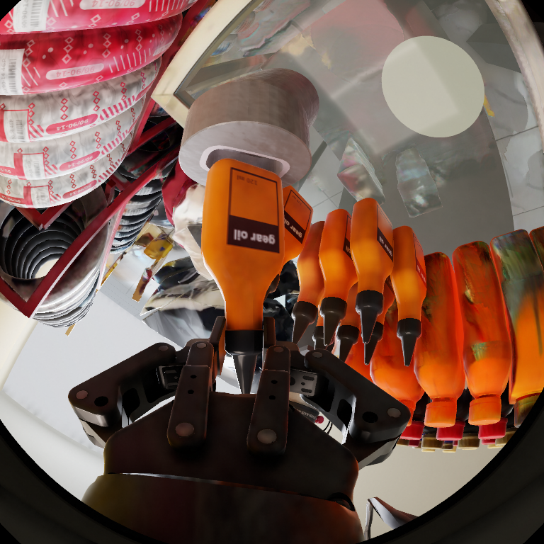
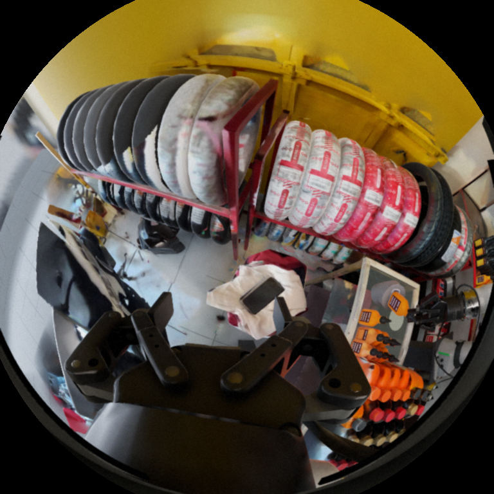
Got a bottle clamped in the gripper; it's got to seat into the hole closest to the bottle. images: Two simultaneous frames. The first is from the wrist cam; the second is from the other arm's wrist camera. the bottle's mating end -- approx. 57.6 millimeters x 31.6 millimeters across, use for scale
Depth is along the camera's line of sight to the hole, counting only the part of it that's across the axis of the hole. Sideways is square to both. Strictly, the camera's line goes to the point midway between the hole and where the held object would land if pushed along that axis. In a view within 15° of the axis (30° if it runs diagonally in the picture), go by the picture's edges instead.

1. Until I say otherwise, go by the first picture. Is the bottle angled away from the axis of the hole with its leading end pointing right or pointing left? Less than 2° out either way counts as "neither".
neither
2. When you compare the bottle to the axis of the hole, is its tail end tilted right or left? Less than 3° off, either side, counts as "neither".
neither
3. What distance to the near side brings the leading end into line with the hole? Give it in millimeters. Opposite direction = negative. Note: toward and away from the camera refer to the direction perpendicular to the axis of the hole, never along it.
+6.4
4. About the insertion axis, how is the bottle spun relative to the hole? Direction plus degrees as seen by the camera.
CW 7°
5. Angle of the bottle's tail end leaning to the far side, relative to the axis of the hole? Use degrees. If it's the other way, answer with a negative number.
-5
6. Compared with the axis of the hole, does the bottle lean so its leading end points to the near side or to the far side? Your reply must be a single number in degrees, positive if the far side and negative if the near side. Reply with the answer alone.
+5
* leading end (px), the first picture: [245, 174]
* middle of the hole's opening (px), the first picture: [244, 165]
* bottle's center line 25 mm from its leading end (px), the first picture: [244, 201]
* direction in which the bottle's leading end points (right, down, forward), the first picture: [-0.02, -0.97, 0.23]
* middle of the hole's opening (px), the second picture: [394, 297]
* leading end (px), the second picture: [392, 298]
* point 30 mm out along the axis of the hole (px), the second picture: [397, 301]
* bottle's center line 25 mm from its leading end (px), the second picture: [396, 302]
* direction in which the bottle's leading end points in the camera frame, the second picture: [0.20, -0.19, 0.96]
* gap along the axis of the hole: 4.2 mm
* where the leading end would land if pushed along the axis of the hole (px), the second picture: [392, 298]
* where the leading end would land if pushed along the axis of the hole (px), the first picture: [245, 169]
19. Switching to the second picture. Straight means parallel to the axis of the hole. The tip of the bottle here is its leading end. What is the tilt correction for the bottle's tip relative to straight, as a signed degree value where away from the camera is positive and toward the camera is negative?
+3°
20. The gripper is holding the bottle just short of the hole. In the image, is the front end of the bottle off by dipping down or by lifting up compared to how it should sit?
down
